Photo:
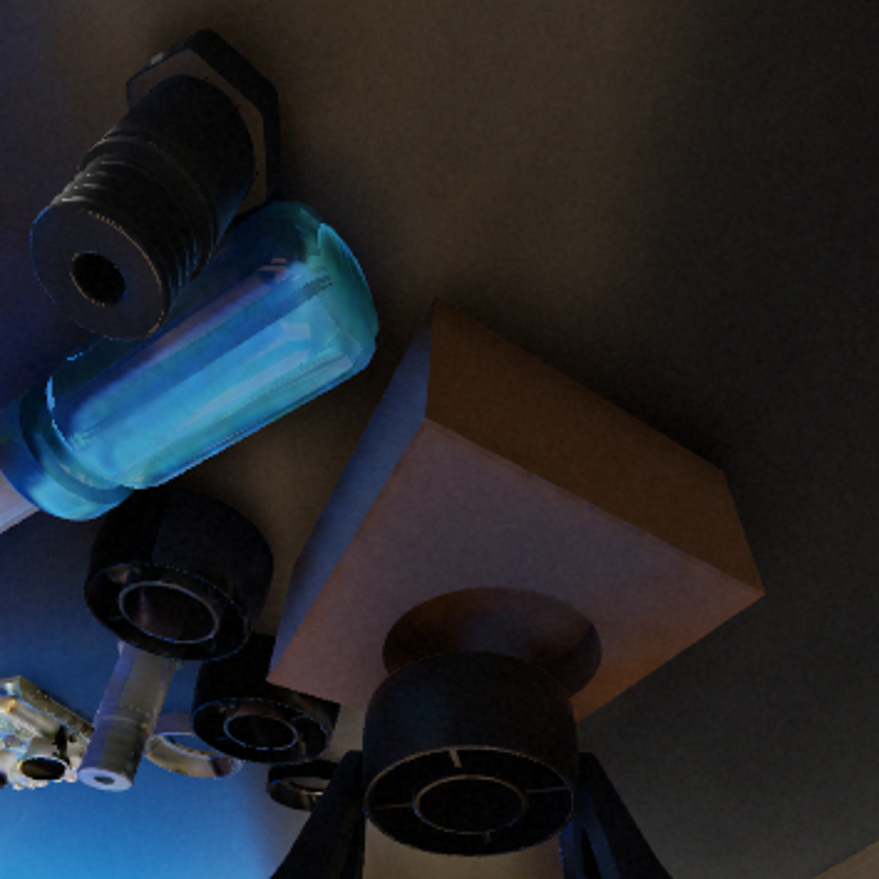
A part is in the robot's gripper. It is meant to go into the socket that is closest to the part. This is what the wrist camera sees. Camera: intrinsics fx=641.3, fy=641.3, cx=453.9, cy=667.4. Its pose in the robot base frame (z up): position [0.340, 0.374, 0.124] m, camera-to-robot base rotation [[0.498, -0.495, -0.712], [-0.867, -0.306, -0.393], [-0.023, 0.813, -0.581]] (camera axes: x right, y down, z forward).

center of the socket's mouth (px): (491, 661)
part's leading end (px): (469, 719)
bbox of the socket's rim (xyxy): [383, 586, 601, 717]
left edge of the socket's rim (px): (383, 661)
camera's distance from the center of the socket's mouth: 14.5 cm
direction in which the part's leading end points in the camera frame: [0.01, -0.74, 0.68]
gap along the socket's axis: 9.9 mm
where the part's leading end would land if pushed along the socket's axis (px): (469, 683)

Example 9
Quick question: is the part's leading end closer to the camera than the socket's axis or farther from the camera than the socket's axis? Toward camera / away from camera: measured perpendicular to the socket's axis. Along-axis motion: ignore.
farther

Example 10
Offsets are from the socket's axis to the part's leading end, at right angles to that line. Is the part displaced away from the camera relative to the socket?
Yes

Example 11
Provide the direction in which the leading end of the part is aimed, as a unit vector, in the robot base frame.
[-0.11, -0.05, -0.99]

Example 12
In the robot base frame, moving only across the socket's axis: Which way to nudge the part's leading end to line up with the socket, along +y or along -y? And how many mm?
+y, 0.5 mm

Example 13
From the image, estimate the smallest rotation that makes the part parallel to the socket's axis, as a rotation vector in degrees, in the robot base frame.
[3, -7, 0]

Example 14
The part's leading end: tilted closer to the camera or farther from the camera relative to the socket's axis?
farther

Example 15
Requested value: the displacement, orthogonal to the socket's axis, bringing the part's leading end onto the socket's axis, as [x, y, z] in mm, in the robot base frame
[10.4, 0.5, 0.0]

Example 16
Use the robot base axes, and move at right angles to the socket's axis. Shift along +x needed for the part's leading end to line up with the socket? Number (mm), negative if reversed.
10.4
